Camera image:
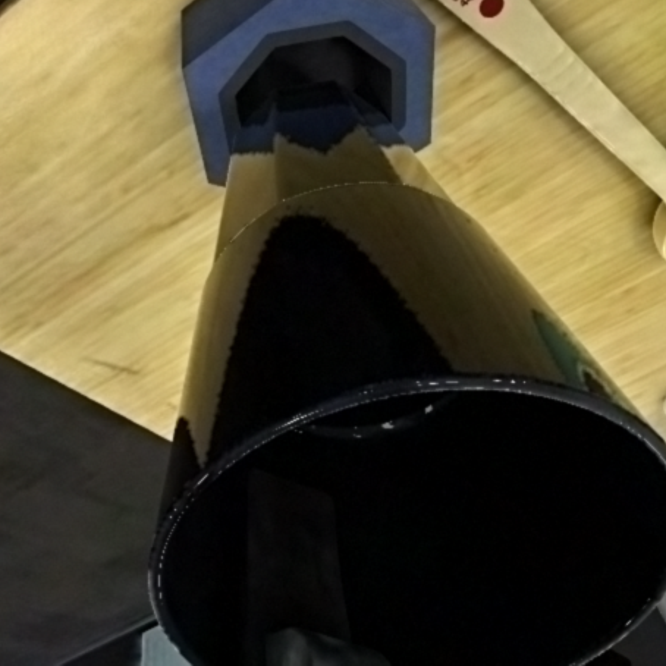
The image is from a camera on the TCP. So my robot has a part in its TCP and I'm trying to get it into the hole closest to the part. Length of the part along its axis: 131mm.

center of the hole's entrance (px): [315, 110]
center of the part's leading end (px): [311, 151]
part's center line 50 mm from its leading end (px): [334, 237]
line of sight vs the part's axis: 28 degrees
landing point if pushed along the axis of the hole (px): [300, 114]

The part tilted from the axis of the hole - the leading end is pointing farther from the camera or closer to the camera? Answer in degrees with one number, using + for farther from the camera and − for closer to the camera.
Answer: 10

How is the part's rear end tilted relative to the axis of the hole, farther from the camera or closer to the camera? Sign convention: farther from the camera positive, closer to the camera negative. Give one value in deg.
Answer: -10
